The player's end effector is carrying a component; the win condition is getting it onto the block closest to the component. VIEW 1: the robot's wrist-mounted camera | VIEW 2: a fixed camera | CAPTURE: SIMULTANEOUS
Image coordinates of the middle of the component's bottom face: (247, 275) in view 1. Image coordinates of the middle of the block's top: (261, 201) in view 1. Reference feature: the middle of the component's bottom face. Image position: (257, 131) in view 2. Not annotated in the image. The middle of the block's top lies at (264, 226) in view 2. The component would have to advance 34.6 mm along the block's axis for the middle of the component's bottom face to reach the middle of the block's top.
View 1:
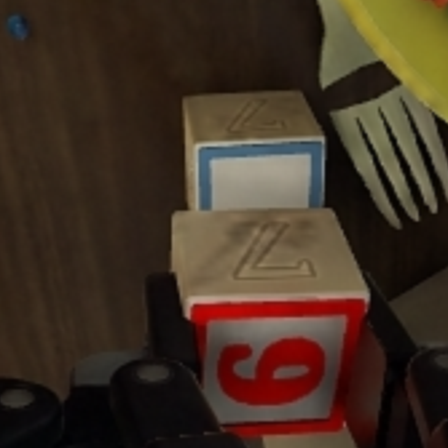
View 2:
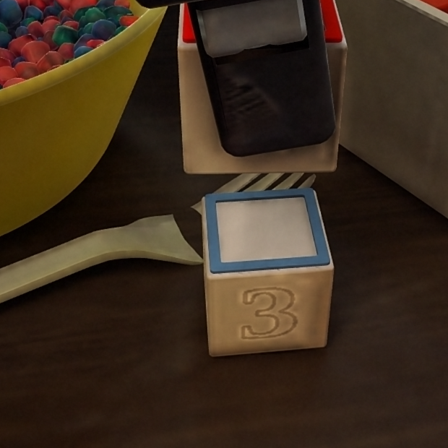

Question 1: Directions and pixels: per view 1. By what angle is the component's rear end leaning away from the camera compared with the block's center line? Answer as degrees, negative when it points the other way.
0.1
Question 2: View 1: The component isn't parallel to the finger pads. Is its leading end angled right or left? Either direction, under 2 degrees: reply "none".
none
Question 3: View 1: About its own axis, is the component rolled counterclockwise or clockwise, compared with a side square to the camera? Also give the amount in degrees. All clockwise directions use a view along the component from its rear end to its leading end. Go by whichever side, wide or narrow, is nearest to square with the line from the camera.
16.1 degrees clockwise
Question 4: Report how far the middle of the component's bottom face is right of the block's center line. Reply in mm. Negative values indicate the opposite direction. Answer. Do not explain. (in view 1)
-7.2
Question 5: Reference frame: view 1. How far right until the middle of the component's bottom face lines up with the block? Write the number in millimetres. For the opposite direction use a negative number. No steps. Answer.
7.2
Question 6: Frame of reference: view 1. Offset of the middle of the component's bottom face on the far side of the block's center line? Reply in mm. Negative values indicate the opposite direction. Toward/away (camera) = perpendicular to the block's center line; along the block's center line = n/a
-5.1
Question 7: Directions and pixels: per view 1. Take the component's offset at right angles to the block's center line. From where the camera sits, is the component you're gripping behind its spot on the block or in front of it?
In front
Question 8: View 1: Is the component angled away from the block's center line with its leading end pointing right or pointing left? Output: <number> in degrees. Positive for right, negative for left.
0.3
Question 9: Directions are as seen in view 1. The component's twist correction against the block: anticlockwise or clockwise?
The twist correction is anticlockwise.
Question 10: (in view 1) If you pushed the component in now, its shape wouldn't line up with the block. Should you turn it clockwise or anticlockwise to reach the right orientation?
Turn it anticlockwise.
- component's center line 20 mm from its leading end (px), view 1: (264, 337)
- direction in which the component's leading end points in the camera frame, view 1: [-0.03, -0.49, 0.87]
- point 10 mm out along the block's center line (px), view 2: (265, 195)
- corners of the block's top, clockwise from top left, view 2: (203, 193), (313, 186), (332, 262), (209, 271)
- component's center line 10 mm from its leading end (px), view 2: (257, 91)
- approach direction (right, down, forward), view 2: [-0.03, 0.80, 0.60]
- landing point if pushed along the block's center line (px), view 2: (256, 250)
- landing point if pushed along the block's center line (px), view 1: (224, 192)
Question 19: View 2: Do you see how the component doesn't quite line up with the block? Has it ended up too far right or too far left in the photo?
It's ended up too far left.
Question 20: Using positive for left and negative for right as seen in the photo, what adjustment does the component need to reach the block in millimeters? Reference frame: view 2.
-2.1 mm
